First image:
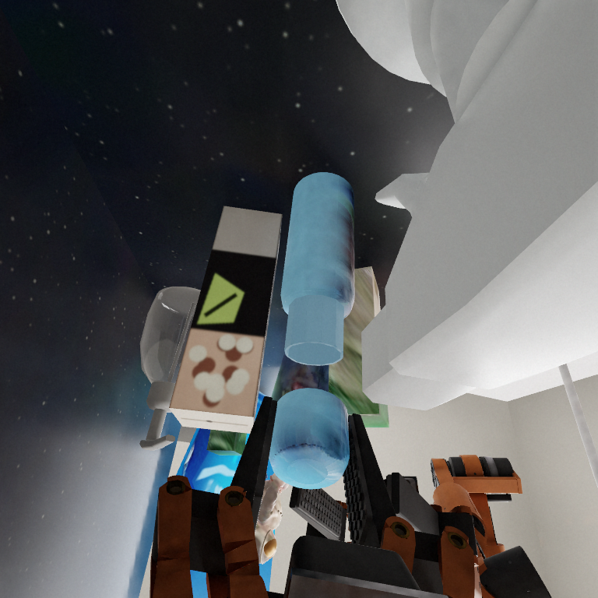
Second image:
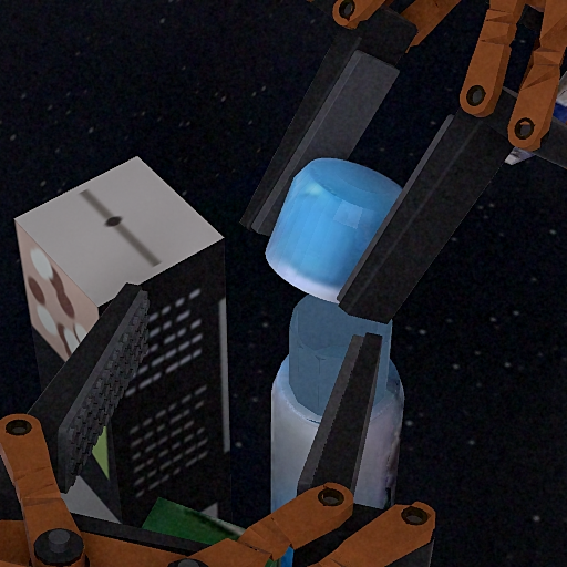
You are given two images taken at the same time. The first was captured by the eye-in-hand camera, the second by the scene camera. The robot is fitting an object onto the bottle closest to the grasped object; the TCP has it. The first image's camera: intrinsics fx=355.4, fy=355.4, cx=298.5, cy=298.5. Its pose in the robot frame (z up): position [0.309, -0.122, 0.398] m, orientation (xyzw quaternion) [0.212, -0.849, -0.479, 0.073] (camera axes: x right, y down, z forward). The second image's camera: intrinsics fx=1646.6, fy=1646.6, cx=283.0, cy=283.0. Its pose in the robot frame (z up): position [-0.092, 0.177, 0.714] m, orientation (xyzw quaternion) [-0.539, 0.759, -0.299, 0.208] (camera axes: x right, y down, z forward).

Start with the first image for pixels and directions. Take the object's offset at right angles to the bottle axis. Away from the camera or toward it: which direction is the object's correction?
Toward the camera.
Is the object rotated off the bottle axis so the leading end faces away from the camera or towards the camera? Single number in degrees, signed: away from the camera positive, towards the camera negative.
27.7
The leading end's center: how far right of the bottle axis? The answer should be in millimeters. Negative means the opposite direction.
0.2
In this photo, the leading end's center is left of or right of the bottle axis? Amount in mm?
Right, 0.2 mm
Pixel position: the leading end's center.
(310,415)
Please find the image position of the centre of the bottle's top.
(314,354)
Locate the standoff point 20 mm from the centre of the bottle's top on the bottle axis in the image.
(311,390)
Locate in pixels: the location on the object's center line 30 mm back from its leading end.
(307,466)
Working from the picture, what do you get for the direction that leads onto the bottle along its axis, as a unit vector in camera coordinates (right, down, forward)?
[0.08, -0.84, 0.53]
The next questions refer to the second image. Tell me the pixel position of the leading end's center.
(325,271)
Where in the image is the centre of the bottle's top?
(341,322)
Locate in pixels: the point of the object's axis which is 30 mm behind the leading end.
(360,185)
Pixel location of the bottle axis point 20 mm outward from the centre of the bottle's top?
(343,280)
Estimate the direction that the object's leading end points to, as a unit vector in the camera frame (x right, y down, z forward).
[-0.33, 0.85, 0.42]
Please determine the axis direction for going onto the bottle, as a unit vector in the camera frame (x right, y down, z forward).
[-0.01, 0.68, 0.73]
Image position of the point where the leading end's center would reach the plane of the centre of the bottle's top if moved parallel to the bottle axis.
(323,337)
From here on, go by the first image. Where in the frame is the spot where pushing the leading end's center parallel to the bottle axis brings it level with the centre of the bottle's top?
(314,360)
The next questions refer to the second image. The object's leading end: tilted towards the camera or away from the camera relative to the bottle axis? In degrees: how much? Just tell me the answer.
Towards, 21.6 degrees
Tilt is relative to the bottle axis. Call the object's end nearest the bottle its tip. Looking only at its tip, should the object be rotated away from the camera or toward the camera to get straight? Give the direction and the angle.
Away from the camera, 21.6°
